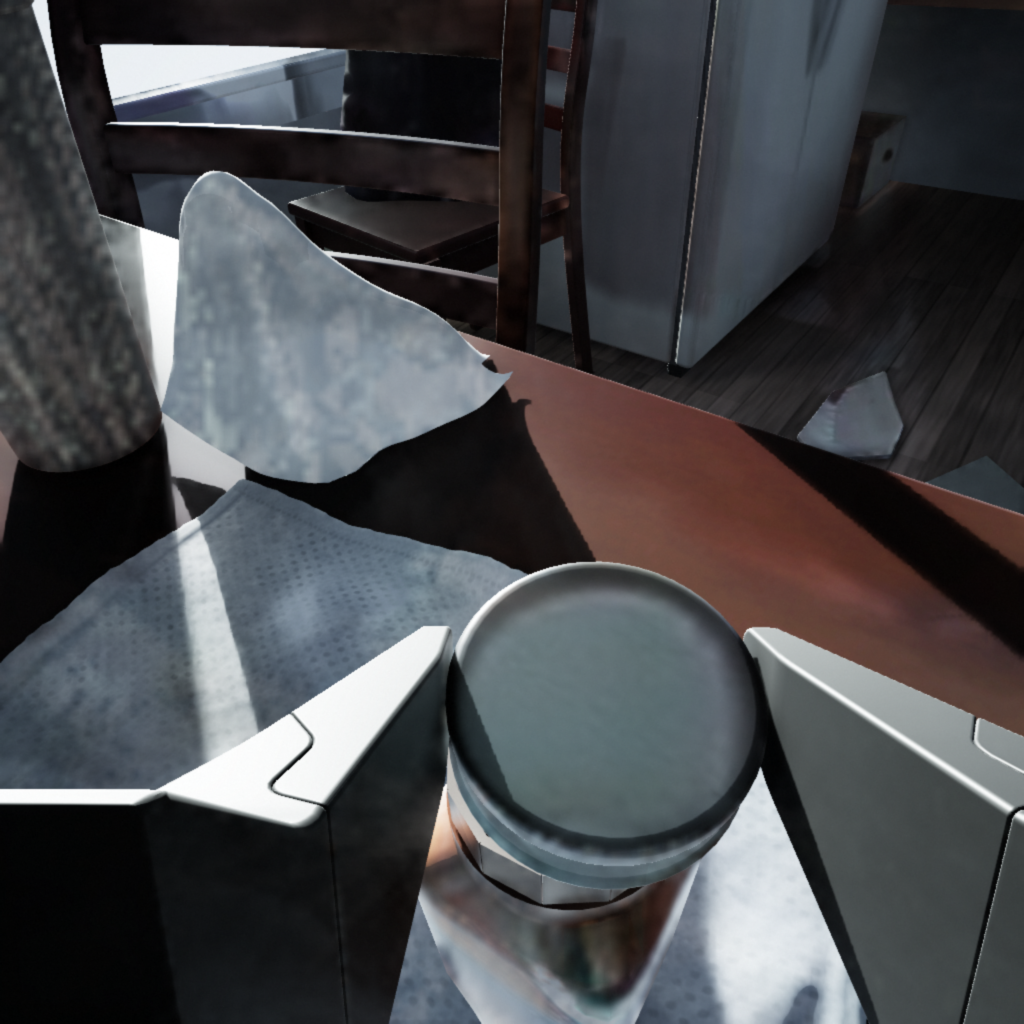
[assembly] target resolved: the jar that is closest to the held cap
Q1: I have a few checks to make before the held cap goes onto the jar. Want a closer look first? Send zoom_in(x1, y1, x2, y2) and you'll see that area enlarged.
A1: zoom_in(360, 440, 840, 920)
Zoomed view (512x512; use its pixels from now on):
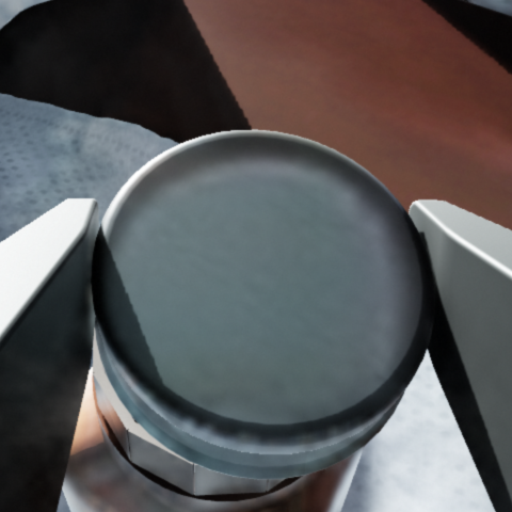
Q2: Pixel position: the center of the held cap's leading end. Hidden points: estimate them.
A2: (252, 309)
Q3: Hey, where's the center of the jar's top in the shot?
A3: (219, 335)
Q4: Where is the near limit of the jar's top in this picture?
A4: (211, 466)
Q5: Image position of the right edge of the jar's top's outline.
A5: (351, 346)
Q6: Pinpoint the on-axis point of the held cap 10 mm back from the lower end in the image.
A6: (259, 273)
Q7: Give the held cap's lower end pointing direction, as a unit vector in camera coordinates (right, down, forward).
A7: [0.00, 0.66, 0.75]
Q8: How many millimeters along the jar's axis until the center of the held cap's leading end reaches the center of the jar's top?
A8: 6.6 mm
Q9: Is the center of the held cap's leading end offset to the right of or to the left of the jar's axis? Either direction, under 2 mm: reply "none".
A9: right
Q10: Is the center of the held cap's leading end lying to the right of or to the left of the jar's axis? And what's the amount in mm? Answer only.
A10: 4.3 mm right
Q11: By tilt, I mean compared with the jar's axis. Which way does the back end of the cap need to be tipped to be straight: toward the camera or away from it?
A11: The back end needs to be tipped away from the camera.
